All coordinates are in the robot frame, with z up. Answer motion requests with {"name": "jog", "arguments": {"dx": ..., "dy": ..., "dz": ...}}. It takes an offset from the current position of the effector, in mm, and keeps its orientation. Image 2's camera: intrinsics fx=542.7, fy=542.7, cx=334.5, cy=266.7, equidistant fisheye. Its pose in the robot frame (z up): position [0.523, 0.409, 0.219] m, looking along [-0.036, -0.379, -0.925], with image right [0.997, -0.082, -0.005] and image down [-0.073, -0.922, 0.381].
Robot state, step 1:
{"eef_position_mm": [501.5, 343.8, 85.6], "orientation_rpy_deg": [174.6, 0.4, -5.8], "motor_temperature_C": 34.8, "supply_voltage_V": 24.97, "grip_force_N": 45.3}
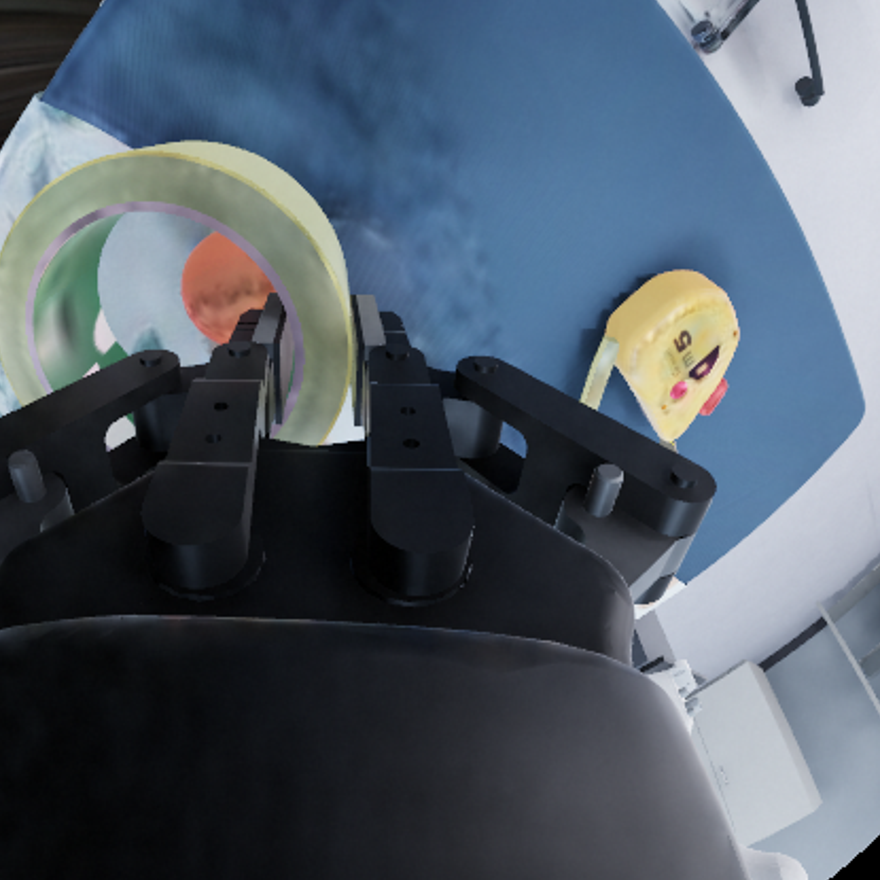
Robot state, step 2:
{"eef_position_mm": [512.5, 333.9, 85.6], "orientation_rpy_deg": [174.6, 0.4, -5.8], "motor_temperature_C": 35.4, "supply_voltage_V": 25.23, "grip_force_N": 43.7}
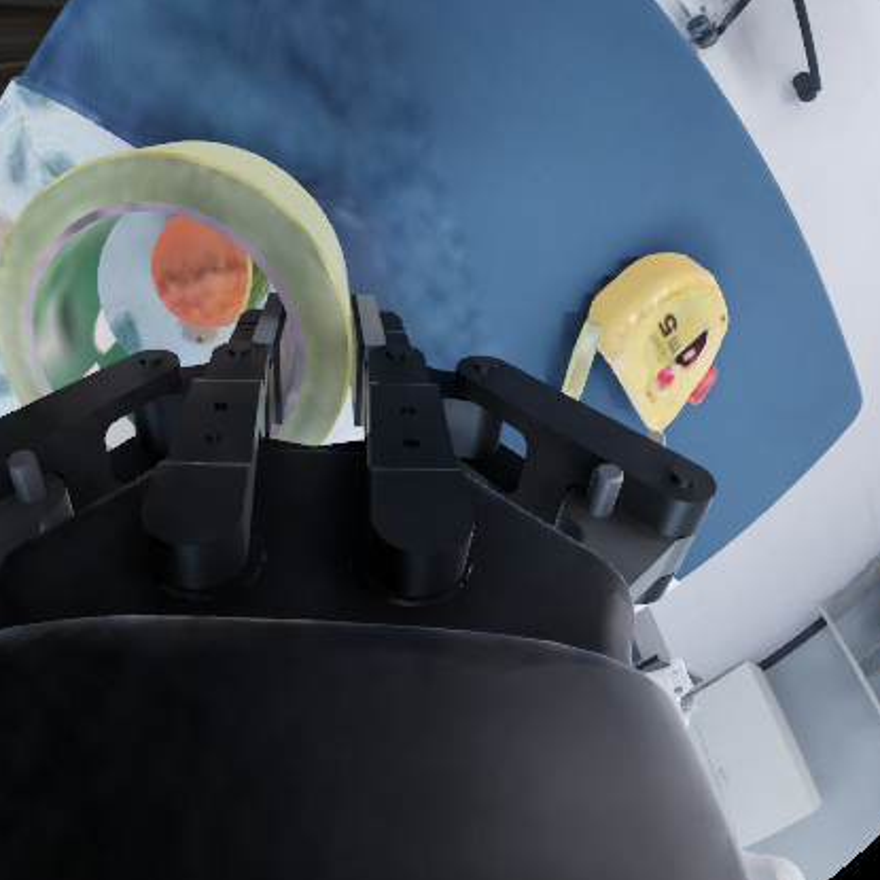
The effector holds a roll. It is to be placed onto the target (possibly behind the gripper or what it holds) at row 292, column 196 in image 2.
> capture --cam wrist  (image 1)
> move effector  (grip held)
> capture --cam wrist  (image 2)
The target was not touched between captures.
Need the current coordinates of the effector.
[512.5, 333.9, 85.6]
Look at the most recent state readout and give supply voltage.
25.23 V
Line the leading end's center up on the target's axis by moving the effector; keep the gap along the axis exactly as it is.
{"name": "jog", "arguments": {"dx": -2.4, "dy": -2.6, "dz": 0.0}}
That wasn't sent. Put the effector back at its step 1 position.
{"name": "jog", "arguments": {"dx": -11.0, "dy": 9.9, "dz": 0.0}}
